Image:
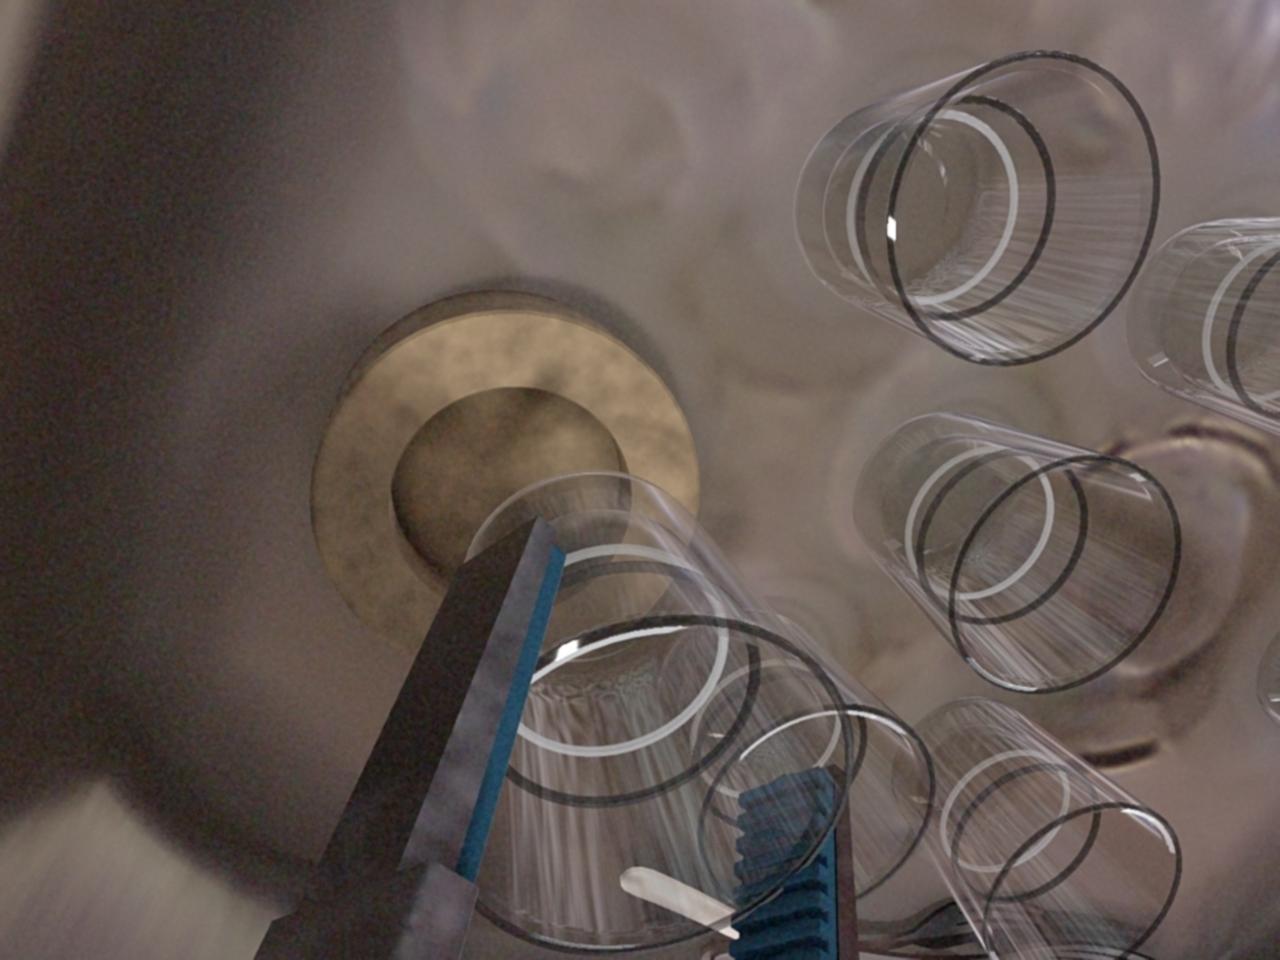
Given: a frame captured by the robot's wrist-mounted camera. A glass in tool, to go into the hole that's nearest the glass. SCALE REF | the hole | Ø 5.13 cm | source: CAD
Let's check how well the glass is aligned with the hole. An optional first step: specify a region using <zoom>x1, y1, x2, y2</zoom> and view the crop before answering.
<zoom>270, 290, 870, 890</zoom>
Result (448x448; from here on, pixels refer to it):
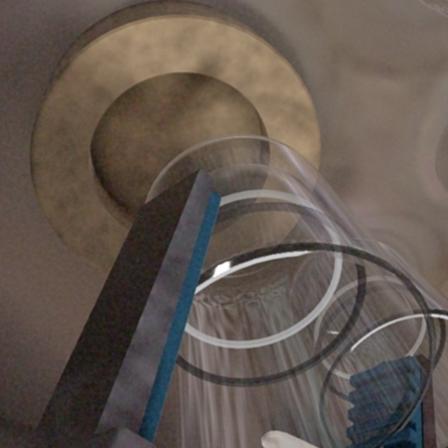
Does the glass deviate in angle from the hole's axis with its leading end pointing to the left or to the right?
Right
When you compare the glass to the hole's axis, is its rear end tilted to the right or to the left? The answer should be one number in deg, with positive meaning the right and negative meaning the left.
-2.0
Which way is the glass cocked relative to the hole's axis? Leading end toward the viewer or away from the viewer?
Toward
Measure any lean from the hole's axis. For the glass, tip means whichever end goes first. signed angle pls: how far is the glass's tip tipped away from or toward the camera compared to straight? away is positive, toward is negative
-5.0°
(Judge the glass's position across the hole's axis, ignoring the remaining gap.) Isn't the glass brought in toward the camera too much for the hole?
No
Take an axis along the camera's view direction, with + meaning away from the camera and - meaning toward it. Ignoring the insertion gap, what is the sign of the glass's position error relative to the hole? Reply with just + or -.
+
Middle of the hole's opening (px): (182, 160)
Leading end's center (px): (235, 215)
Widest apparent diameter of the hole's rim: 182 px
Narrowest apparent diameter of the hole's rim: 168 px
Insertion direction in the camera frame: [-0.22, -0.31, 0.93]
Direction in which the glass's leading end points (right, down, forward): [-0.21, -0.40, 0.89]
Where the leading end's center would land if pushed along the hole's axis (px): (221, 181)
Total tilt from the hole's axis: 5.4°
